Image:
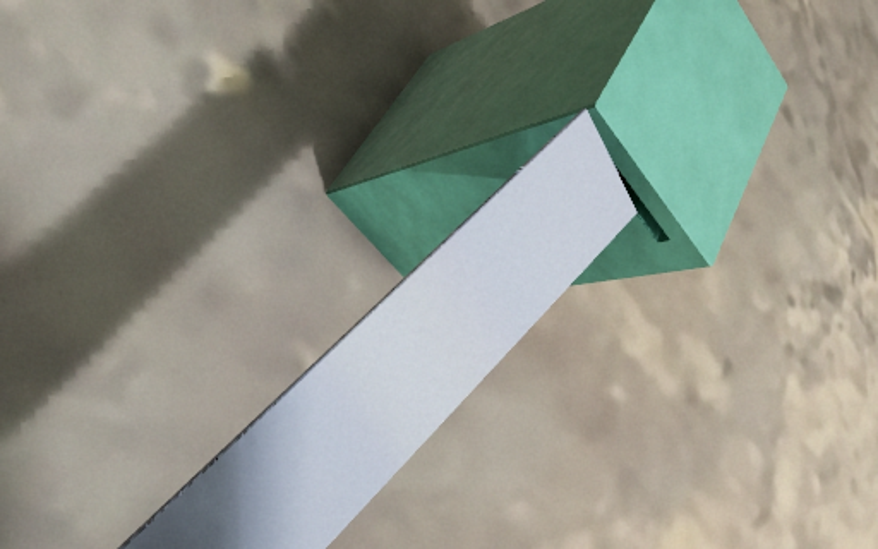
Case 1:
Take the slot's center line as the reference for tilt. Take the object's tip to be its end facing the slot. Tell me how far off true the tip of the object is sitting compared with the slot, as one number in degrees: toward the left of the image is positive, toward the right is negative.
-13°

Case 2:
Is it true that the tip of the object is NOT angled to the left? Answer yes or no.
yes

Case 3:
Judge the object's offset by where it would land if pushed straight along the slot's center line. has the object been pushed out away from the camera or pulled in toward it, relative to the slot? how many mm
pulled in toward the camera, 10 mm

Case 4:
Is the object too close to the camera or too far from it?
Too close

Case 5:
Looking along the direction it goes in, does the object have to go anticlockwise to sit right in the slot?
Yes

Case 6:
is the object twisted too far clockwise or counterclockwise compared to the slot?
clockwise

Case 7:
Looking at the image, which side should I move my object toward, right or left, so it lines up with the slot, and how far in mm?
Right, 6 mm

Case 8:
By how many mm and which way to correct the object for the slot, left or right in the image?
6 mm right

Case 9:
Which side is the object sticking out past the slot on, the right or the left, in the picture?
left
